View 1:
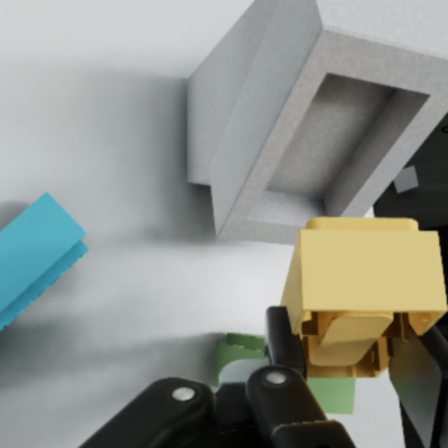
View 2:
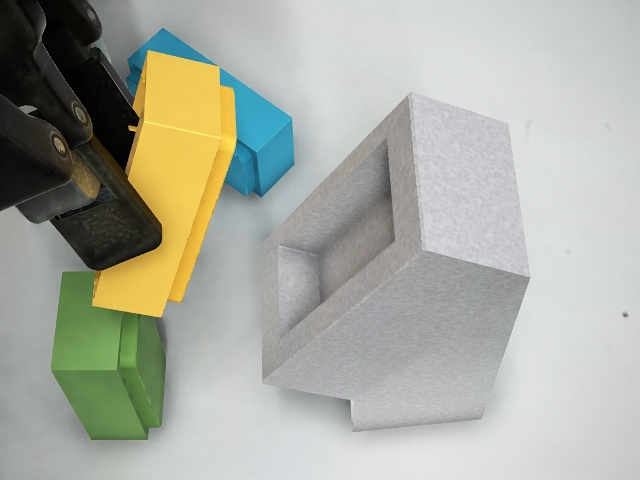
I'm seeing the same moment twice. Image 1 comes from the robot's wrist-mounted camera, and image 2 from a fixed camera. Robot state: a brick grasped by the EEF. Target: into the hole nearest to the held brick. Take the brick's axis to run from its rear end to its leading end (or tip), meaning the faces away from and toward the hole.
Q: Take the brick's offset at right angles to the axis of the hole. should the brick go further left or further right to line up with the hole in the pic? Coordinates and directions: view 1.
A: further right
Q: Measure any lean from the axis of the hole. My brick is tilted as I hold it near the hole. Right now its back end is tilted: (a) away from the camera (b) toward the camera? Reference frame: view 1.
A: a
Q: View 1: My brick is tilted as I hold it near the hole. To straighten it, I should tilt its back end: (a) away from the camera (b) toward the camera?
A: b
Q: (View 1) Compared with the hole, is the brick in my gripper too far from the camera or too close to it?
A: It's too close to the camera.
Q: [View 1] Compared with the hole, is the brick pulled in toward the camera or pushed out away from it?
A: Pulled in
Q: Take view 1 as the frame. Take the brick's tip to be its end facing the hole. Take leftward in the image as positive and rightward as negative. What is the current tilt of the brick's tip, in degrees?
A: -8°
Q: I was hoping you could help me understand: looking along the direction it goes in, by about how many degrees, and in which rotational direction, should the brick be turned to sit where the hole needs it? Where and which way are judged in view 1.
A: 17° clockwise
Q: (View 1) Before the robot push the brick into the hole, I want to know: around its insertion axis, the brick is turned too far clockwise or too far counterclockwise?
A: Too far counterclockwise
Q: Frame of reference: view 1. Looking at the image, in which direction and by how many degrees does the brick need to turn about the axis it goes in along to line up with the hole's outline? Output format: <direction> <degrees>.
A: clockwise 17
